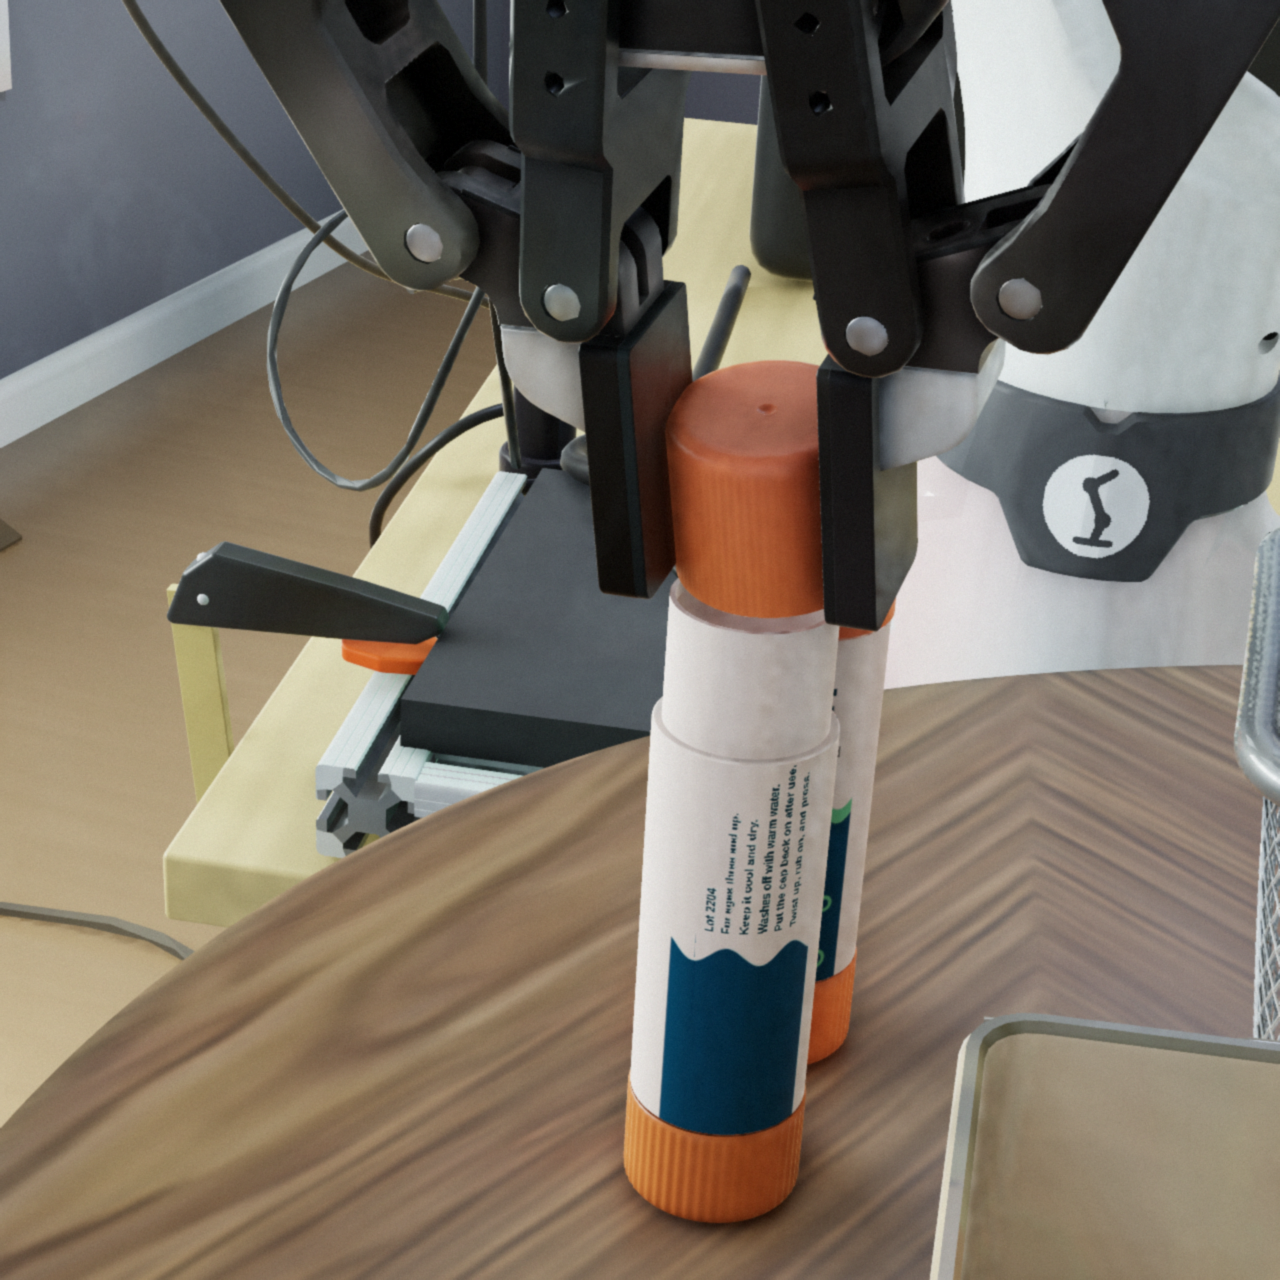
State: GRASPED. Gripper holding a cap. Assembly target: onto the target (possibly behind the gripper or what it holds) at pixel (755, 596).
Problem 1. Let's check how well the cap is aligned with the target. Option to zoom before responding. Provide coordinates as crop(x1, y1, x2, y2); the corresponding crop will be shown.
crop(620, 290, 1000, 670)
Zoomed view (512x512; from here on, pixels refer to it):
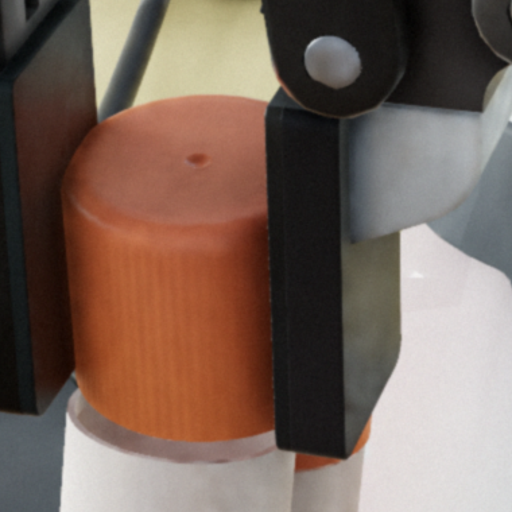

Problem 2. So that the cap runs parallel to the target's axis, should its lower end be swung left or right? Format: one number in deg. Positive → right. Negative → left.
-7

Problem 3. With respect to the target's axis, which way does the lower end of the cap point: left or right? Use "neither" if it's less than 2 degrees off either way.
right

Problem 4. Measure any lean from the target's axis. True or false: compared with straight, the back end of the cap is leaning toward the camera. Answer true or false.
true

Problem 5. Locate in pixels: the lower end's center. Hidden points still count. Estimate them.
[209, 363]

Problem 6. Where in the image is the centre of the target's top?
[182, 413]

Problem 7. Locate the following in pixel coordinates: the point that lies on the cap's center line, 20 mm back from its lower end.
[200, 197]

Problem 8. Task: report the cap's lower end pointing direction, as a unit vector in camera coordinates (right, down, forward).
[0.08, 0.80, 0.60]

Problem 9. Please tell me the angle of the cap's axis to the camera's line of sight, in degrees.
55 degrees

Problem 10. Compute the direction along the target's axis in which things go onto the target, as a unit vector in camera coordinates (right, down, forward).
[-0.05, 0.90, 0.43]

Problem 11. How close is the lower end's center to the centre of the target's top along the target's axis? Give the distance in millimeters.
5.7 mm

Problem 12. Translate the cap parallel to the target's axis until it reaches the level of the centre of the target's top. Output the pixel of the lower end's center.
[205, 414]
